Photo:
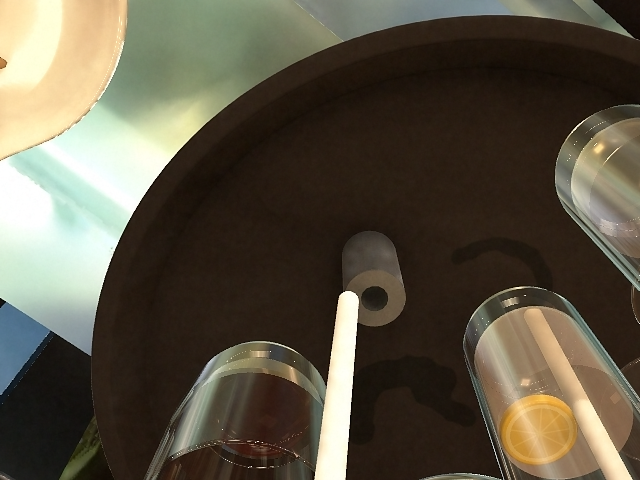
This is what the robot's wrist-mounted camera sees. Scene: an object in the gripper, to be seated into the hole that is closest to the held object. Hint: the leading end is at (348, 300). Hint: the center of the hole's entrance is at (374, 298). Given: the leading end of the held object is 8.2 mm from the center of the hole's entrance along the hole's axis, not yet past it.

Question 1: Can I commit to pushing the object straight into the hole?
Not yet. Swing the object's tail end 4° to the right, pivoting on its leading end. Shift the object 10 mm to the right and 4 mm further from the camera. Then guide it straight in.
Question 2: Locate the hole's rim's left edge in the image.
(360, 299)
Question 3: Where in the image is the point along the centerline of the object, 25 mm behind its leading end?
(345, 330)
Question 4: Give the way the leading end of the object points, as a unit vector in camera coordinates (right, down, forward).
[0.08, -0.37, 0.93]
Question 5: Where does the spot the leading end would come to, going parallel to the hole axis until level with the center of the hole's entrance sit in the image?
(348, 292)
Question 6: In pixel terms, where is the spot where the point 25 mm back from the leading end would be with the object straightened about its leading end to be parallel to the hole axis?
(349, 328)
